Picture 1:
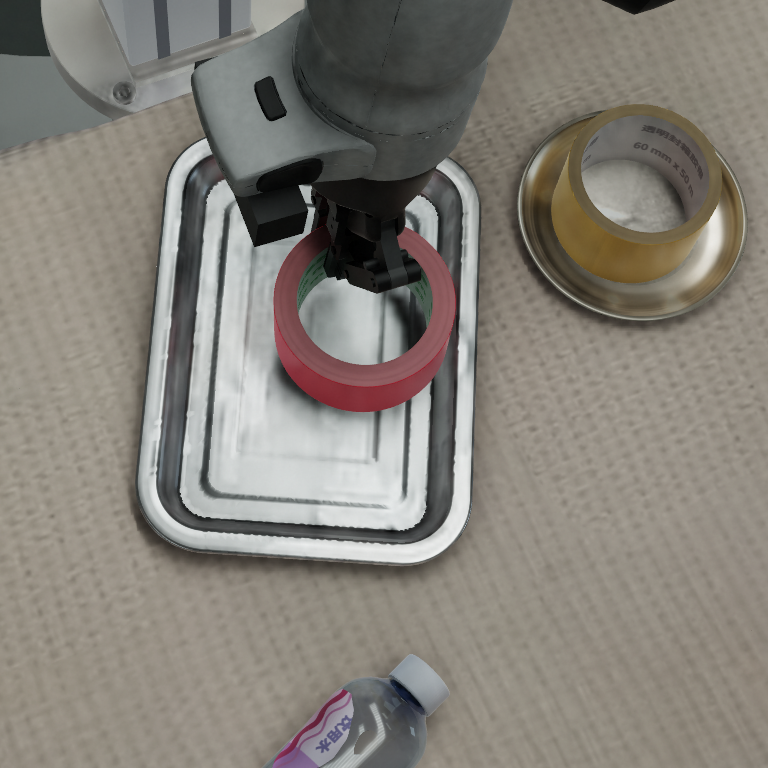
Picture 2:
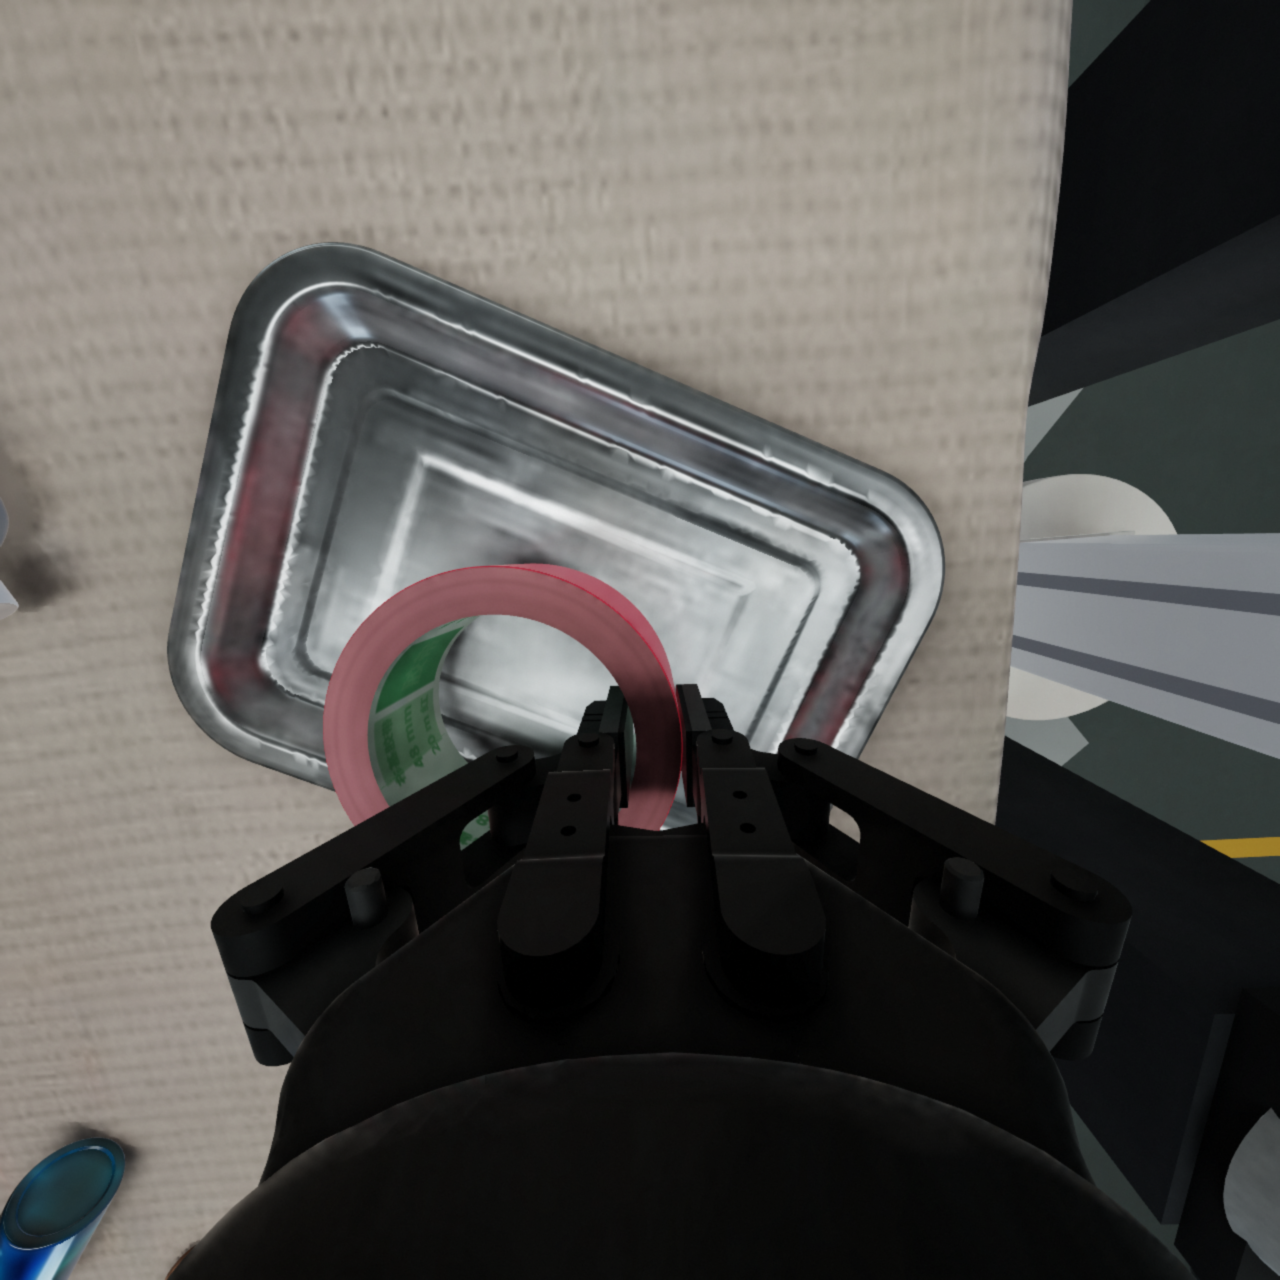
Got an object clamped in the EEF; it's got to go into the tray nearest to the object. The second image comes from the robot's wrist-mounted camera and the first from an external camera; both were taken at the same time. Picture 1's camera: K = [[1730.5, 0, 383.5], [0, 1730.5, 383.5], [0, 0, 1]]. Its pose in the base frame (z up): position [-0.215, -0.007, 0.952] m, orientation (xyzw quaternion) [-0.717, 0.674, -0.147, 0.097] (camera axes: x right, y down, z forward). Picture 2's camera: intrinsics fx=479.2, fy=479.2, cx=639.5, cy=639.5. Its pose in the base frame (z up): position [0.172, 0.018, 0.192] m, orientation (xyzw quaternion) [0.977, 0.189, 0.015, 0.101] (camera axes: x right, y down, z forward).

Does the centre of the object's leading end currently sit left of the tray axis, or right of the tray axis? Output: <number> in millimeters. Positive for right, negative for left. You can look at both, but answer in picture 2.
-3
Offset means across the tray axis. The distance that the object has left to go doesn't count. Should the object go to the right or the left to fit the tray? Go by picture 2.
It should go to the right.
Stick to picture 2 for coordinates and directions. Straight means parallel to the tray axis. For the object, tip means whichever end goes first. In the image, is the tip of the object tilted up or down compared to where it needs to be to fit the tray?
down
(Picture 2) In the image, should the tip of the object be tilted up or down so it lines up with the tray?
up
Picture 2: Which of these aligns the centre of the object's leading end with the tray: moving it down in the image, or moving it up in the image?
up
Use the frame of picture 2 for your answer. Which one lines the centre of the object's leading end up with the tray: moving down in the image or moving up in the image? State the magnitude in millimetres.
up, 27 mm
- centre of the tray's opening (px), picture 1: (314, 339)
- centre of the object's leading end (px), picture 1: (361, 329)
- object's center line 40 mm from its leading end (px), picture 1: (364, 304)
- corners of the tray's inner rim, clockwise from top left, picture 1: (189, 145), (463, 167), (449, 546), (152, 526)
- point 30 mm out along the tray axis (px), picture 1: (317, 319)
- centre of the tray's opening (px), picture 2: (545, 627)
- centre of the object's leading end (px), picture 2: (539, 700)
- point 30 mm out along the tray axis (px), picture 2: (526, 644)
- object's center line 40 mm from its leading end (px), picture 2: (507, 740)
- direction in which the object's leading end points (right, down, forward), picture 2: [0.02, -0.17, 0.99]
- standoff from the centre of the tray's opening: 3 mm
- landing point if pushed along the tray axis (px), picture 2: (540, 698)
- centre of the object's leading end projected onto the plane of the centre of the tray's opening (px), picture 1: (361, 330)
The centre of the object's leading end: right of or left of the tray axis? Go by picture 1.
right
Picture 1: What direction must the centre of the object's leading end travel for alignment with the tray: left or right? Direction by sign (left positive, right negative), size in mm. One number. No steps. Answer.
26
